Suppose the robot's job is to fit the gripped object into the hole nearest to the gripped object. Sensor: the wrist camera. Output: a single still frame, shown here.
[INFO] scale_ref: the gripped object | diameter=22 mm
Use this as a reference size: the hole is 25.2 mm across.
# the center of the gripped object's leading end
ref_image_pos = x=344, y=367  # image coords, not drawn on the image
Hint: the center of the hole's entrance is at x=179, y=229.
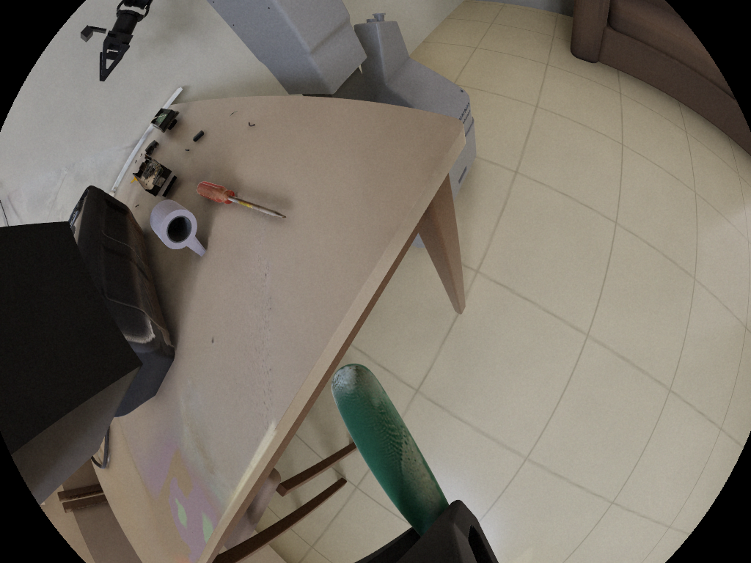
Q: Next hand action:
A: Swing the gripped object's rear end 26° right and 6° up in the image, pivoting on its leading end. Move the gripped object 6.9 mm right and 5.9 mm down in the image. Then slide it straight in.
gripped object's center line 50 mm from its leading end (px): x=399, y=465
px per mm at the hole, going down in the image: 0.9
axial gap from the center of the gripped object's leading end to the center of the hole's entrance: 220.9 mm
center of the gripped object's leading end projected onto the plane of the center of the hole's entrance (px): x=171, y=228
